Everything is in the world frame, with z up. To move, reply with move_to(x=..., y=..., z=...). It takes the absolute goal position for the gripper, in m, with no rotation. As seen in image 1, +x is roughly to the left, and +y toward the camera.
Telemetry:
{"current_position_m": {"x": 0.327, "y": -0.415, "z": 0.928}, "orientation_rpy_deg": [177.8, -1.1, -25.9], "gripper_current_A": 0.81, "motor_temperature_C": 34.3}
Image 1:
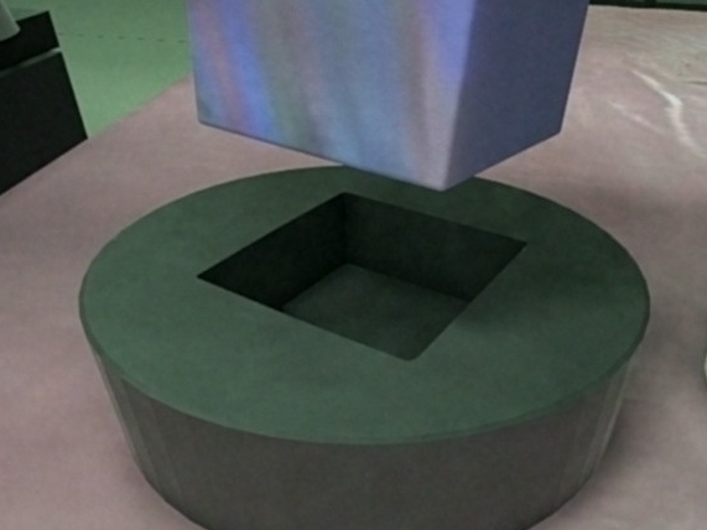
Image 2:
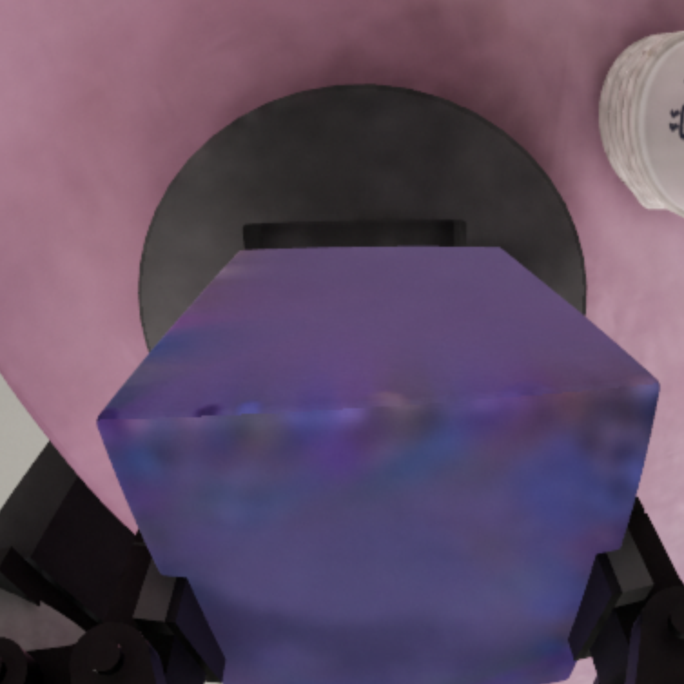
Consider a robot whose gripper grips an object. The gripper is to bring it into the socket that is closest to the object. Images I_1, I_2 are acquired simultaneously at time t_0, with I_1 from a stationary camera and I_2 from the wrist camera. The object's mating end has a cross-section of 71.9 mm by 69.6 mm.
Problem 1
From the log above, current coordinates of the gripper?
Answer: {"x": 0.327, "y": -0.415, "z": 0.928}
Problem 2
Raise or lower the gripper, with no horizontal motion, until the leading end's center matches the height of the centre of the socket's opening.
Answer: move_to(x=0.327, y=-0.415, z=0.893)
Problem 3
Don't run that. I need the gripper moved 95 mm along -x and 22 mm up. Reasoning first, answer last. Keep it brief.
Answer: Now at {"x": 0.327, "y": -0.415, "z": 0.928}
Move by {"x": -0.095, "y": 0.000, "z": 0.022}
x: 0.327 - 0.095 = 0.232
y: -0.415 + 0.000 = -0.415
z: 0.928 + 0.022 = 0.950
Answer: move_to(x=0.232, y=-0.415, z=0.950)
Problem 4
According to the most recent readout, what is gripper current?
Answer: 0.81 A
